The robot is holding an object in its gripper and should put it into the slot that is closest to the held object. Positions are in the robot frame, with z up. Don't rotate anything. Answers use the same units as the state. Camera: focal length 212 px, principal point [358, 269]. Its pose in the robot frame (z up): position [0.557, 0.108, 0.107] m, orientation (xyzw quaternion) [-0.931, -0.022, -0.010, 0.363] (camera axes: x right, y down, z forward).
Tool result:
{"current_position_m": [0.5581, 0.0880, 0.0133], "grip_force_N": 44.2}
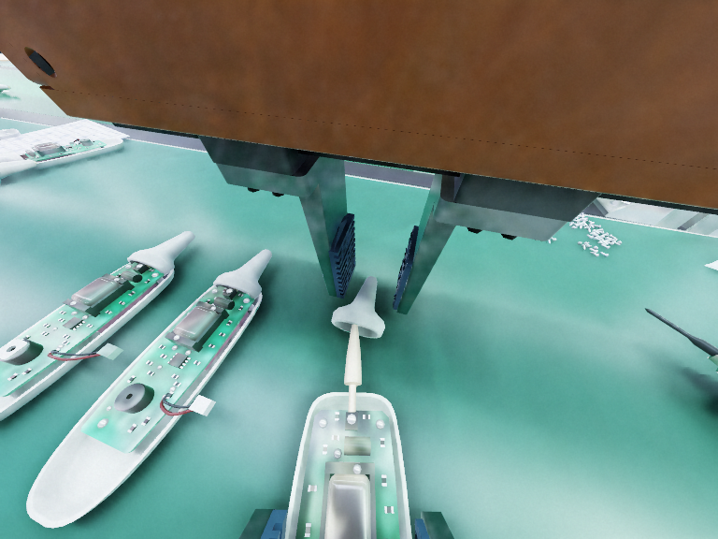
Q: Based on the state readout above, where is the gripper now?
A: [0.5581, 0.0880, 0.0133]
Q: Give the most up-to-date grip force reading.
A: 44.2 N
